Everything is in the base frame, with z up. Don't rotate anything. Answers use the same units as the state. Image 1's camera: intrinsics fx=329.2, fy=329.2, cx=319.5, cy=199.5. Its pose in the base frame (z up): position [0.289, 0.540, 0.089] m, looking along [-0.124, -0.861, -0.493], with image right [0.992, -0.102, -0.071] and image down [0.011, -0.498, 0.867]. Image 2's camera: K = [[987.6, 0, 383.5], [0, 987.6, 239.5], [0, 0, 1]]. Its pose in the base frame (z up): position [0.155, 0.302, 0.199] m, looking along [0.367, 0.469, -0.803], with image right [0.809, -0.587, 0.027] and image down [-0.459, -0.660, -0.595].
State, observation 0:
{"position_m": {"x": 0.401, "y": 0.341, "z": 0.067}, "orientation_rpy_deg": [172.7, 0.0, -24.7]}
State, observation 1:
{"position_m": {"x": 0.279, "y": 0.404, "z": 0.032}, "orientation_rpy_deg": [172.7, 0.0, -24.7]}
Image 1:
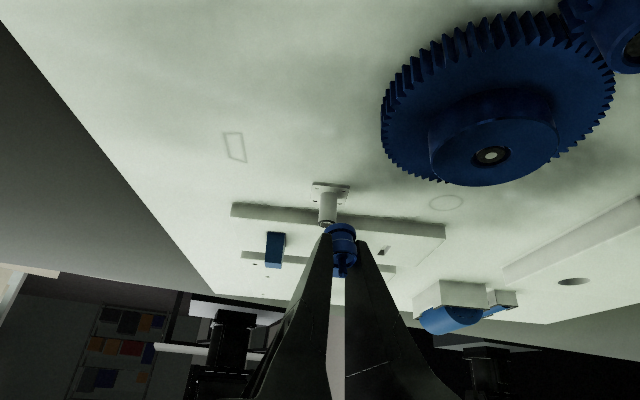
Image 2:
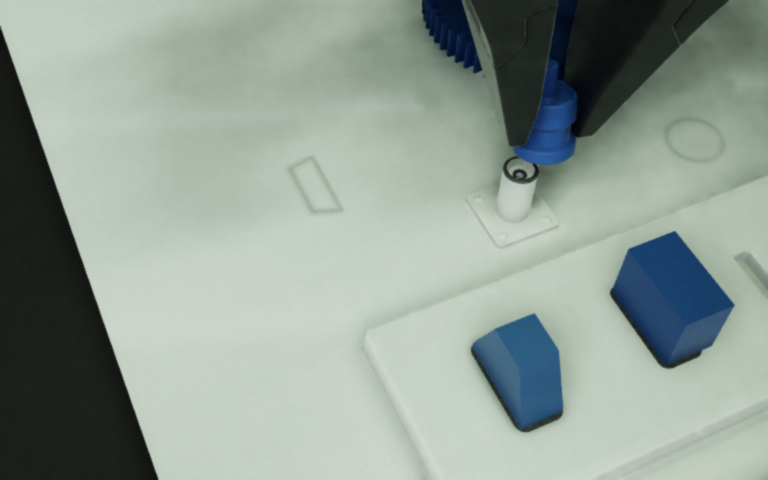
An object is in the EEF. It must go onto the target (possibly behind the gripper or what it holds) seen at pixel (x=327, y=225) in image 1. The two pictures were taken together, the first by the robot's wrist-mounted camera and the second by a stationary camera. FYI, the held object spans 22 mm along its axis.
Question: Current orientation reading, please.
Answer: [172.7, 0.0, -24.7]

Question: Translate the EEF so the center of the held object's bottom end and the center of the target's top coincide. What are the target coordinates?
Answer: {"x": 0.273, "y": 0.404, "z": 0.028}

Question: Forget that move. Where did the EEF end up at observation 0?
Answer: {"x": 0.401, "y": 0.341, "z": 0.067}
